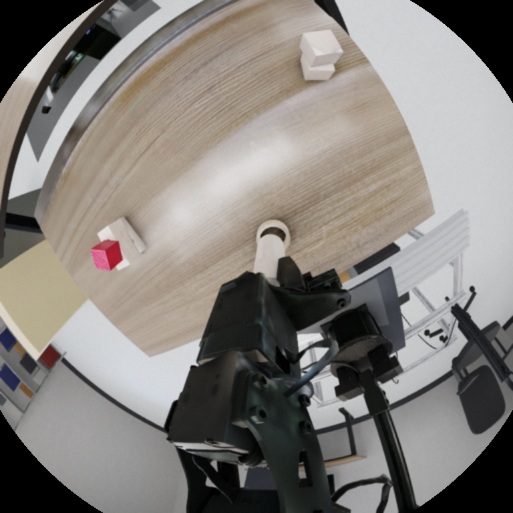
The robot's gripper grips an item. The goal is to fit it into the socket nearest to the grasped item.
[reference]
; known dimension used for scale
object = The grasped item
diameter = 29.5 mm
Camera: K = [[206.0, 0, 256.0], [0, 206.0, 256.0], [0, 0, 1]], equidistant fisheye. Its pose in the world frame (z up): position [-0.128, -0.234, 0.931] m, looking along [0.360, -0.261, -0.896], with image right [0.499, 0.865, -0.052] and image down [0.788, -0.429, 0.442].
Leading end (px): (270, 246)
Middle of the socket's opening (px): (273, 239)
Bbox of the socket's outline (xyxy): [259, 226, 286, 251]
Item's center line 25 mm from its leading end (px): (270, 255)
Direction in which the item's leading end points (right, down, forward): [0.07, -0.43, 0.90]
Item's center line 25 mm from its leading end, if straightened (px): (270, 256)
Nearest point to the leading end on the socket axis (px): (273, 244)
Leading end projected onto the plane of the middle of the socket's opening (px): (270, 241)
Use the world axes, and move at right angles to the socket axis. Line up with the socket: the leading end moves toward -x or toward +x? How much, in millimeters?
0.4 mm -x
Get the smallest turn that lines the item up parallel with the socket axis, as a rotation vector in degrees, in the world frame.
[0, 1, 0]
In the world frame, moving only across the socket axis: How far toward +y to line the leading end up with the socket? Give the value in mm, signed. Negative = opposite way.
+4.2
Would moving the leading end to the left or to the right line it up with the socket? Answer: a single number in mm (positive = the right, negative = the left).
+3.6
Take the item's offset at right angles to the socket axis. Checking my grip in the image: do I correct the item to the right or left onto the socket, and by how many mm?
Right, 3.6 mm
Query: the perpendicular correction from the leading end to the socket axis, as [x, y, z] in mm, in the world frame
[-0.4, 4.2, 0.0]
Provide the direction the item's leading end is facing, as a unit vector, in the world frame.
[0.02, 0.01, -1.00]
